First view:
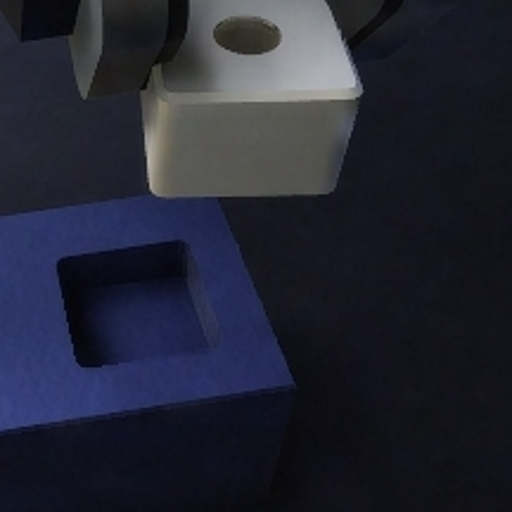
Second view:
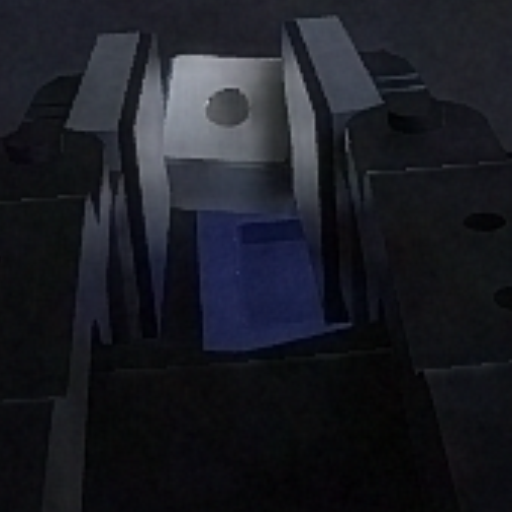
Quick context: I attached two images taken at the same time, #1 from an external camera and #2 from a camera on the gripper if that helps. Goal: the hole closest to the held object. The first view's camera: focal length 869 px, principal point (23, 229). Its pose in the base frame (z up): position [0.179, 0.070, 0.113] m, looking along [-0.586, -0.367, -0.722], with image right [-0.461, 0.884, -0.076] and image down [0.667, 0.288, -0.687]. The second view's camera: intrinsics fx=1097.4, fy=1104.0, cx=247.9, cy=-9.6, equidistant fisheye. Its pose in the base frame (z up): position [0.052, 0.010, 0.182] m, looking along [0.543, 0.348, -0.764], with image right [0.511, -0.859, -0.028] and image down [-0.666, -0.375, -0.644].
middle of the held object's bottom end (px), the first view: (231, 139)
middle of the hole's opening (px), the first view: (135, 300)
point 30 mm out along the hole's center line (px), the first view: (141, 105)
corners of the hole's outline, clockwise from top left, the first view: (54, 258), (187, 238), (226, 346), (77, 370)
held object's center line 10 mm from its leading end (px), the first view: (244, 53)
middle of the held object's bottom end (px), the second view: (233, 159)
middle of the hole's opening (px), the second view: (294, 269)
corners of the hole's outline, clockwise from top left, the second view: (233, 224), (344, 214), (358, 316), (242, 326)
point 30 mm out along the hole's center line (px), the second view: (296, 168)
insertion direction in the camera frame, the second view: [0.03, 0.64, 0.76]
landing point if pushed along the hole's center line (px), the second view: (240, 252)
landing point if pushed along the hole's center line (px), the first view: (208, 314)
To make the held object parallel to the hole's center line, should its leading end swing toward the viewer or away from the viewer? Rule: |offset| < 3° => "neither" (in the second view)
neither
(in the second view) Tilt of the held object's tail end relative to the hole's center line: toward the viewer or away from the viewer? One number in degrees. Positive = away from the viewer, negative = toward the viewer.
1
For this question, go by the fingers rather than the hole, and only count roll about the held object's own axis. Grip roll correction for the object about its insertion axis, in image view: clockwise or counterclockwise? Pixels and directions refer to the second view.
counterclockwise
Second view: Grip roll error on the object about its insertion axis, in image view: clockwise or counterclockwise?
clockwise
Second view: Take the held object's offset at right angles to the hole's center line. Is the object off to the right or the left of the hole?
It's off to the left.
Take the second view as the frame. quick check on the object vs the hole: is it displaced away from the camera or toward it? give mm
away from the camera, 3.3 mm
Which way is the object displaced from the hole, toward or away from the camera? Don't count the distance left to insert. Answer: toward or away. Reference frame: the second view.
away
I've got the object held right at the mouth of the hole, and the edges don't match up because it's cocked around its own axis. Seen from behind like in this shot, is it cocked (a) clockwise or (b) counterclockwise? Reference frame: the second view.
a
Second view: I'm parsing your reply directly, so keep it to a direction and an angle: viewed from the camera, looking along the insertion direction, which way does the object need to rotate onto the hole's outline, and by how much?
counterclockwise 9°
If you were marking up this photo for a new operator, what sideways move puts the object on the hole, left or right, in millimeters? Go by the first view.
Left, 8.8 mm
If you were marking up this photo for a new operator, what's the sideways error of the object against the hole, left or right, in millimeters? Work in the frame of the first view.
Right, 8.8 mm
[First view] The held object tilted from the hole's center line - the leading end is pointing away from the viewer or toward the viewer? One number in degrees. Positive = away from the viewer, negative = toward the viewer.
1
